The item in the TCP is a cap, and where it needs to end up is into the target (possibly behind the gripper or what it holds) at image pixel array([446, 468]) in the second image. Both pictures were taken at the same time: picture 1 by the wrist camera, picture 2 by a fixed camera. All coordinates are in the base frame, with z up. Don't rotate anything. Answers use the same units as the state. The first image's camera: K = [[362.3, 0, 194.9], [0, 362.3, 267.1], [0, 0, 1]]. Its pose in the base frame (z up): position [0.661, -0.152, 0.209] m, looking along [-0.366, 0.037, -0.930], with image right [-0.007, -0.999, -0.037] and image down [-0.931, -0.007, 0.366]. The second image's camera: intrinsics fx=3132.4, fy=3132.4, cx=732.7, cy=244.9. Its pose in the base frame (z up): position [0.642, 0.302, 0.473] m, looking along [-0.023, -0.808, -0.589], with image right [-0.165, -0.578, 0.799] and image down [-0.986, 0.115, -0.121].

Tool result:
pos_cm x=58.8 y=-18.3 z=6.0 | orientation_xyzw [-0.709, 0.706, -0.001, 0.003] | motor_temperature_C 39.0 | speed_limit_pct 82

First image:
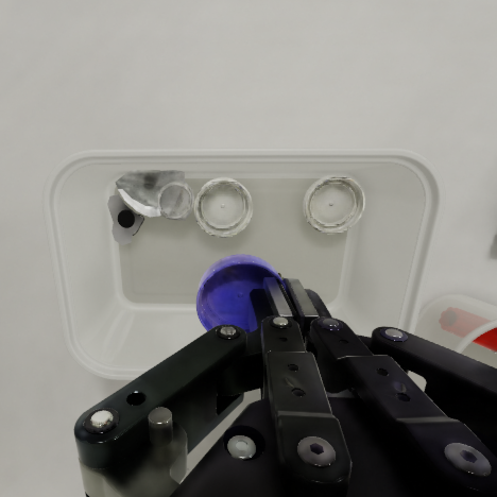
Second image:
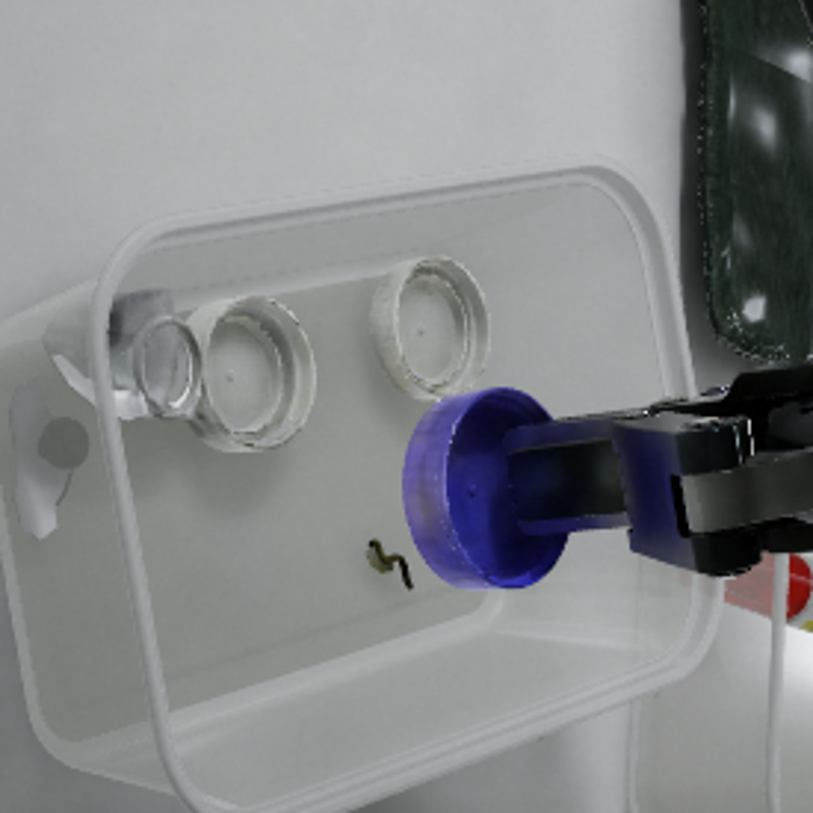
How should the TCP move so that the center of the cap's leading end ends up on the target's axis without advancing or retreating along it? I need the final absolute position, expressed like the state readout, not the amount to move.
x=59.3 y=-18.2 z=6.0
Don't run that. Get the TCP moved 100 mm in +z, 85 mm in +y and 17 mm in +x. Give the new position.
x=60.5 y=-9.8 z=16.0
